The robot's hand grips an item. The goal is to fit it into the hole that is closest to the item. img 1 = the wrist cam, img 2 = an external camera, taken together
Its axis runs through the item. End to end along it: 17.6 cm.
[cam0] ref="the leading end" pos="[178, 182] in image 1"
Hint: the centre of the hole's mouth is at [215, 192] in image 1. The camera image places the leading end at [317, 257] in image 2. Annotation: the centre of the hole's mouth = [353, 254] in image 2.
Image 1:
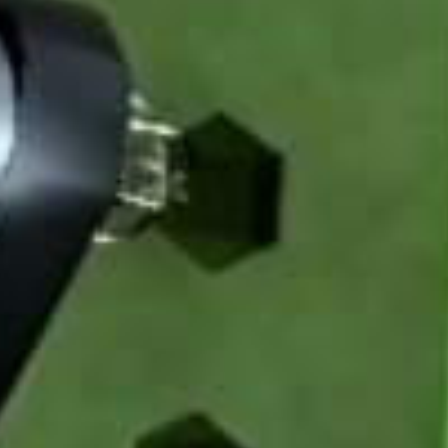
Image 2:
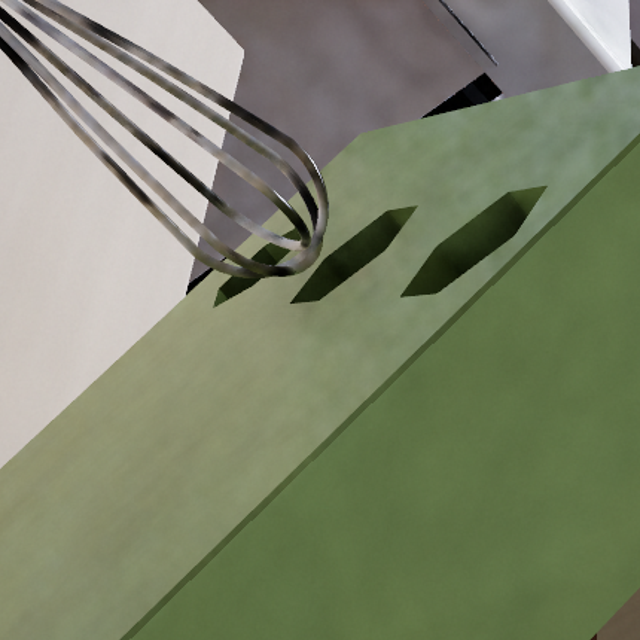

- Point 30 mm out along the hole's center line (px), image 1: [59, 167]
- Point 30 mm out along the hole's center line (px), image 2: [192, 60]
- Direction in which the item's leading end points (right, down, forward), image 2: [0.76, 0.60, 0.24]
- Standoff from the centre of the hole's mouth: 2.6 mm
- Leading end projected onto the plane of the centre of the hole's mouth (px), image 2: [331, 274]
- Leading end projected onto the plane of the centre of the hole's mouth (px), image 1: [191, 184]

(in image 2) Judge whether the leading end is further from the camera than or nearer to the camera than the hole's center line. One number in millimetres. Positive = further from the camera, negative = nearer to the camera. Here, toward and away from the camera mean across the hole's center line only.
-0.4

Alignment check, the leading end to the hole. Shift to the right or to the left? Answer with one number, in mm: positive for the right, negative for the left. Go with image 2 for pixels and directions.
3.5

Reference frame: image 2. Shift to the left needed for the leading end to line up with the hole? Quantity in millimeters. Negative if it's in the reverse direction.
-3.5

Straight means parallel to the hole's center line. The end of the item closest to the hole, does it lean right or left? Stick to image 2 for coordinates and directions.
It leans right.

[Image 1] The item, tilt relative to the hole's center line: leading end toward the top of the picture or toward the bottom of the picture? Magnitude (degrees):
4° down
